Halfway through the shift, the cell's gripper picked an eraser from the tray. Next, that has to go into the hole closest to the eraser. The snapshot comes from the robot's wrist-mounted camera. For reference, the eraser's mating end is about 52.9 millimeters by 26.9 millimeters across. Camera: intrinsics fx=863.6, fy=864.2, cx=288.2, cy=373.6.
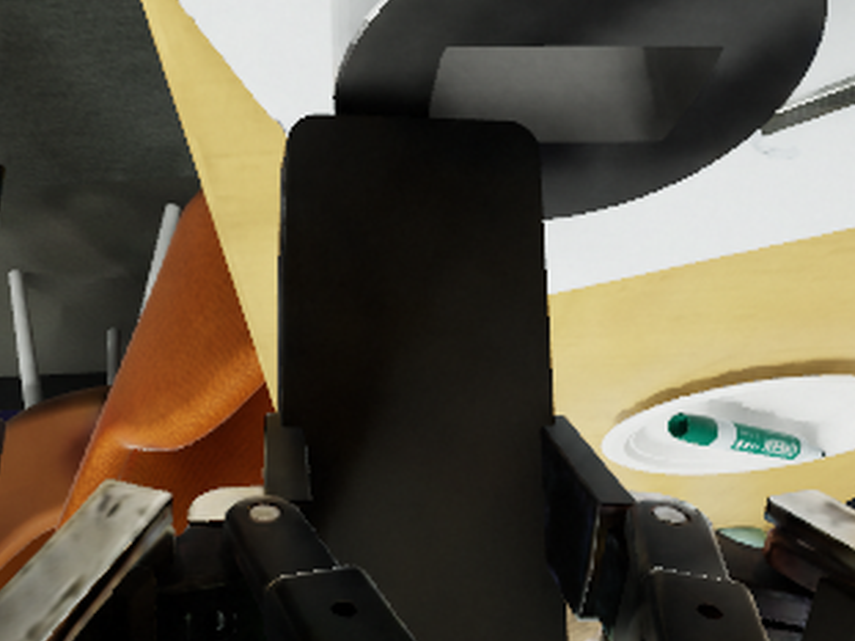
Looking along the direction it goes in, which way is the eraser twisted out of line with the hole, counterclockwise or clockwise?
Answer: It's twisted 3° clockwise out of line.
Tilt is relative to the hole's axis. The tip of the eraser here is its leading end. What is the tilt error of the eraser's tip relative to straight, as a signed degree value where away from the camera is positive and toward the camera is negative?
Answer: -10°
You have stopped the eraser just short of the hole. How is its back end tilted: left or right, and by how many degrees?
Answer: Left, 4°
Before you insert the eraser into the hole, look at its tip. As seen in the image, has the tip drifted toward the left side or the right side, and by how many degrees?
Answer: The right side, 4 degrees
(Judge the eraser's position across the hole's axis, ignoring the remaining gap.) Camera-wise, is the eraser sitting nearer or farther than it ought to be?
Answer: farther
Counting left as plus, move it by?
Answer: -34 mm
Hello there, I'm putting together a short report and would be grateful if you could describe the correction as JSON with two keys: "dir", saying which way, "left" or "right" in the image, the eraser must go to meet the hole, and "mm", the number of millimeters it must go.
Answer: {"dir": "right", "mm": 34}
